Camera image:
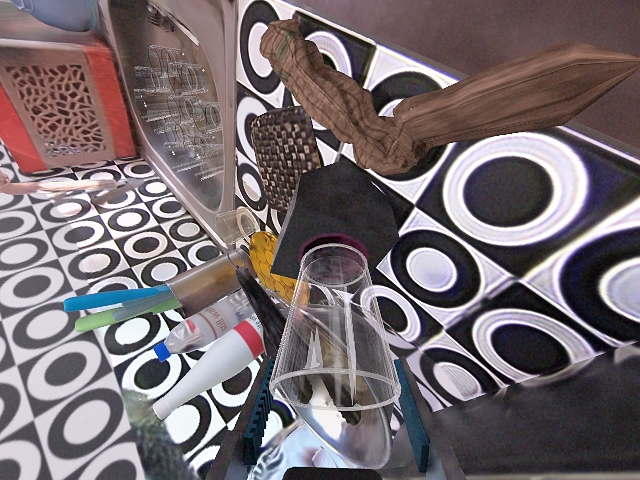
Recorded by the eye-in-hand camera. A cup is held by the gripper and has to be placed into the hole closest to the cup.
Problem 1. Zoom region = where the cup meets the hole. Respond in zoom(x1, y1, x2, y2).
zoom(130, 110, 480, 460)
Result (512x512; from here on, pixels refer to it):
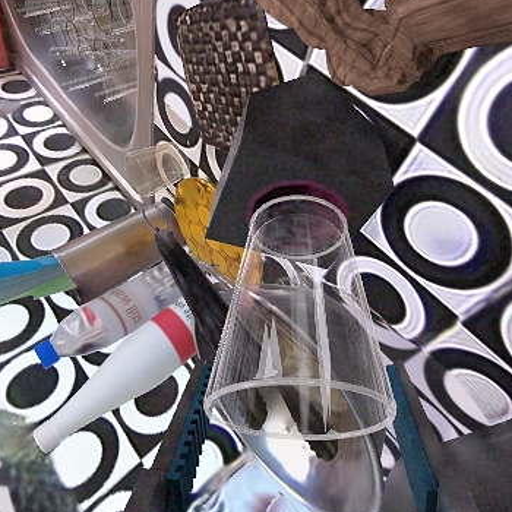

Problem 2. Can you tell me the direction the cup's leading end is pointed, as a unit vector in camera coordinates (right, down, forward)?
[0.04, -0.70, 0.71]

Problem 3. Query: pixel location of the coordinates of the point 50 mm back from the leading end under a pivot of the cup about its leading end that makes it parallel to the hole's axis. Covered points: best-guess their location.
[298, 316]

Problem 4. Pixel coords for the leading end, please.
[298, 228]

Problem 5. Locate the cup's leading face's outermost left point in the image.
[249, 228]

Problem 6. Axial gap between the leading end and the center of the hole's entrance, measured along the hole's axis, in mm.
32 mm

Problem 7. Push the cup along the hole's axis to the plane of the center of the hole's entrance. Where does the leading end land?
[298, 187]

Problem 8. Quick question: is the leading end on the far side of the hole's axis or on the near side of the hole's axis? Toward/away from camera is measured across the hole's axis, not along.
near side

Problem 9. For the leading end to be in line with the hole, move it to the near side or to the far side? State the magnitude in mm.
far side, 27 mm

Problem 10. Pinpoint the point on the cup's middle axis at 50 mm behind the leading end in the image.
[298, 316]

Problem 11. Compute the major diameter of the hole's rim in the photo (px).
91 px

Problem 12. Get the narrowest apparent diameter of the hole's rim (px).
61 px

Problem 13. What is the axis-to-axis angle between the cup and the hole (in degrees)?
0°
